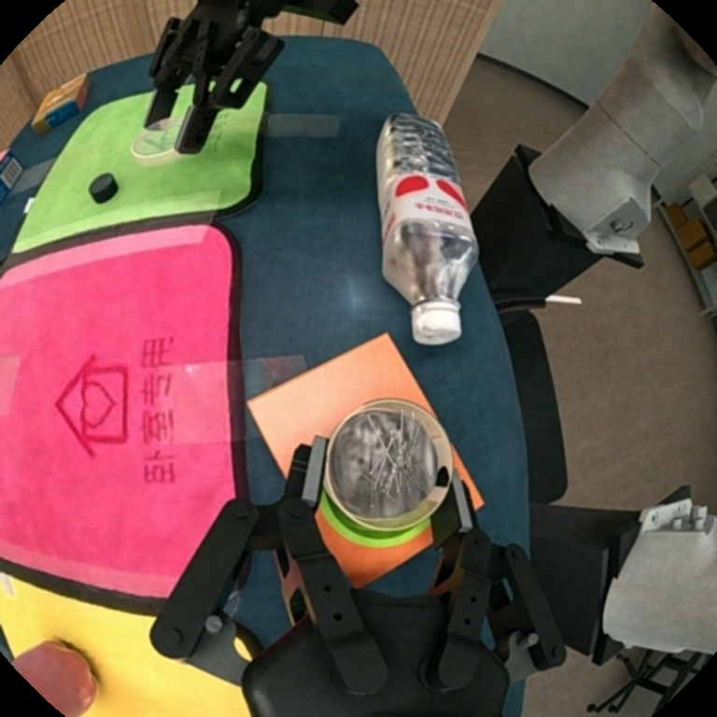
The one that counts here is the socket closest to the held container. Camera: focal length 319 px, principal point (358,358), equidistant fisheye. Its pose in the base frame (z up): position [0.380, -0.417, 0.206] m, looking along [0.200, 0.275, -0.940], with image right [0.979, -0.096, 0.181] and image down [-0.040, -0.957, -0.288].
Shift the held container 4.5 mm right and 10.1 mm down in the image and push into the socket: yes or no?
Yes. It's already straight, so go ahead.
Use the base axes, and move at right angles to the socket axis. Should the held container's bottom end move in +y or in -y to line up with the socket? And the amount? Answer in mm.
-y, 10.5 mm
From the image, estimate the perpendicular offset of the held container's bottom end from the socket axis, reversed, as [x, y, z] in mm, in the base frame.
[3.5, -10.5, 0.0]
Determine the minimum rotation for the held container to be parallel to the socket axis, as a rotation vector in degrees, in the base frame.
[1, -2, 0]
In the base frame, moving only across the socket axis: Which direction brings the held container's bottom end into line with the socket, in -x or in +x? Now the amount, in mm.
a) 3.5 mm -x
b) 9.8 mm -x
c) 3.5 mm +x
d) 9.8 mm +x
c
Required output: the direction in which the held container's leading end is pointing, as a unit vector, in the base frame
[-0.03, -0.02, -1.00]
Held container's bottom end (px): (378,464)
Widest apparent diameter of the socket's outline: 116 px
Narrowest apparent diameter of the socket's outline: 111 px
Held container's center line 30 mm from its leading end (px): (397,465)
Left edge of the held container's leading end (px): (320,464)
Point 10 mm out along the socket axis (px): (389,484)
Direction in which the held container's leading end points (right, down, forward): [-0.21, 0.30, 0.93]
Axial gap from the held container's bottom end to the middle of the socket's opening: 4.7 mm
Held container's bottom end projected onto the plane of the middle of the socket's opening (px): (375,464)
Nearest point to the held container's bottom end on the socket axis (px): (386,483)
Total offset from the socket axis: 11.1 mm
